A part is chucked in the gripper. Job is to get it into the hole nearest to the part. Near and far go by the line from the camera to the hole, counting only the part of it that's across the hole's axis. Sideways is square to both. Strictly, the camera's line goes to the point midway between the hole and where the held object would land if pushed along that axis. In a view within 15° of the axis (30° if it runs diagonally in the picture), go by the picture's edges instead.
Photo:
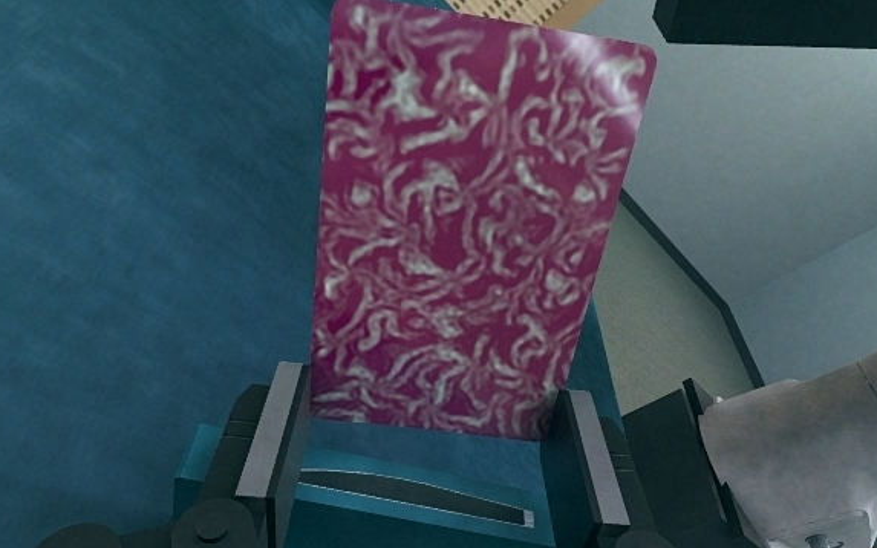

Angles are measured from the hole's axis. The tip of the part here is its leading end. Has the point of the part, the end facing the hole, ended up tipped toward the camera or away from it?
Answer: Toward the camera
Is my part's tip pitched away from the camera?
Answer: No.
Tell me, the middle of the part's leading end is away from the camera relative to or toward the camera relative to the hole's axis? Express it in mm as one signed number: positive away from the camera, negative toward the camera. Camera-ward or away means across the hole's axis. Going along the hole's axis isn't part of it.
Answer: 8
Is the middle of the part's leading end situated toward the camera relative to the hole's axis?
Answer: No
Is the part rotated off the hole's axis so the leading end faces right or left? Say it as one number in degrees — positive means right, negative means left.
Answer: 15
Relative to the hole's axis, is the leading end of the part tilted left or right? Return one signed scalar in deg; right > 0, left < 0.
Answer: 15
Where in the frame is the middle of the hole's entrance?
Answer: [405, 491]
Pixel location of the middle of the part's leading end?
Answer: [430, 429]
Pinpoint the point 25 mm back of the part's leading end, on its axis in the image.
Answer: [446, 338]
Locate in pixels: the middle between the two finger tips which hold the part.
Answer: [432, 413]
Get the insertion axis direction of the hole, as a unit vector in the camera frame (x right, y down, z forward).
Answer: [-0.32, 0.68, 0.66]
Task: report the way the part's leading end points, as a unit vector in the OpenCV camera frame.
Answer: [-0.15, 0.88, 0.44]
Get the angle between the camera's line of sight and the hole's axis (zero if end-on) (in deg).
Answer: 32
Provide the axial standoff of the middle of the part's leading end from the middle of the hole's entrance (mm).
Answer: 14
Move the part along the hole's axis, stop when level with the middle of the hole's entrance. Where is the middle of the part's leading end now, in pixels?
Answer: [413, 461]
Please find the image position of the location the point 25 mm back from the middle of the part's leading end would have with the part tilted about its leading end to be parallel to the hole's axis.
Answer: [466, 363]
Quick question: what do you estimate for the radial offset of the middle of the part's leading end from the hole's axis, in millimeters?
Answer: 9
